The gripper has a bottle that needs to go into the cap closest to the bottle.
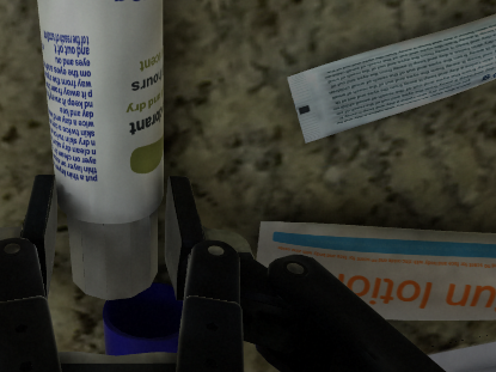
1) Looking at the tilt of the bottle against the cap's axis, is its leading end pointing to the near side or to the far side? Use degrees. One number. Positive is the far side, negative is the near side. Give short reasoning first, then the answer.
If it were straight, the bottle would be seen about 57° from end-on
It's seen about 49° from end-on
Its tail end leans 57 - 49 = 8° to the near side, so its leading end points to the far side
Final answer: 8
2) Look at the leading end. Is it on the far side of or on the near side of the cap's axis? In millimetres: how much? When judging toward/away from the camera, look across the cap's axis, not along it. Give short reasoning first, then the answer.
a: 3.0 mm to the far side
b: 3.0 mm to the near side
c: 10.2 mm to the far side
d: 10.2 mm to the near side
Leading end at (114, 268), cap at (149, 308)
Gap along the axis ≈ 20.4 mm
Pushed straight in, it lands at (115, 314)
Its miss has a component of 5.0 px to the near side
Scale that way ≈ 1.65 px/mm
Offset = 5.0 / 1.65 = 3.0 mm
Final answer: b
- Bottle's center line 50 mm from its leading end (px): (108, 151)
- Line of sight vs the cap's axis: 53 degrees
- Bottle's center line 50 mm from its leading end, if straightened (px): (109, 144)
